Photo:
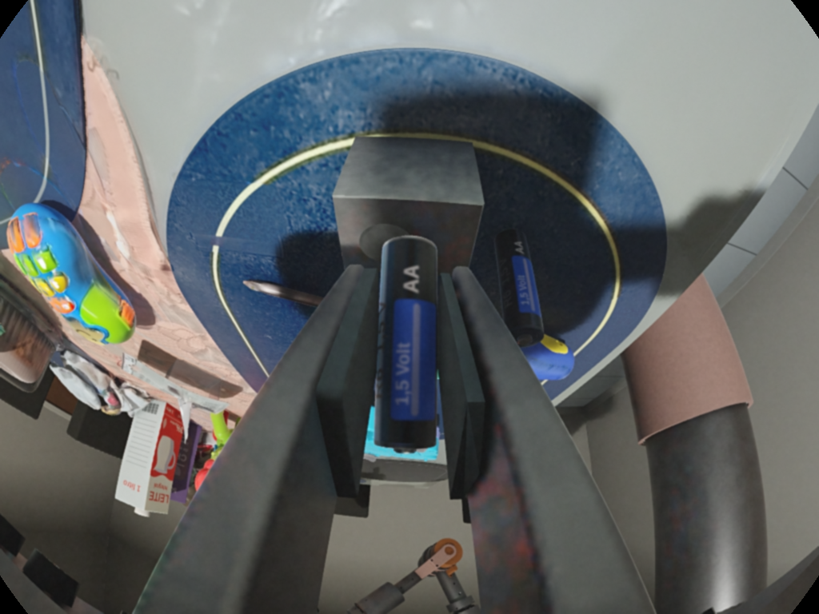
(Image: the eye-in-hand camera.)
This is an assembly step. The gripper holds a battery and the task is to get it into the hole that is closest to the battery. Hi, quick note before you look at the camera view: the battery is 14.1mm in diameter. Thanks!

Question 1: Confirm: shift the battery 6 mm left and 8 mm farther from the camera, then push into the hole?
Not yet. Tilt the battery's tail end 3 degrees left and 17 degrees closer to the camera, pivoting on its leading end. Then make that move, and push it straight in.
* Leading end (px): (409, 247)
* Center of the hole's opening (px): (386, 244)
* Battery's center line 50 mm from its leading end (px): (405, 450)
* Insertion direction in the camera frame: [0.05, -0.82, 0.58]
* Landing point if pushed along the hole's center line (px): (411, 226)
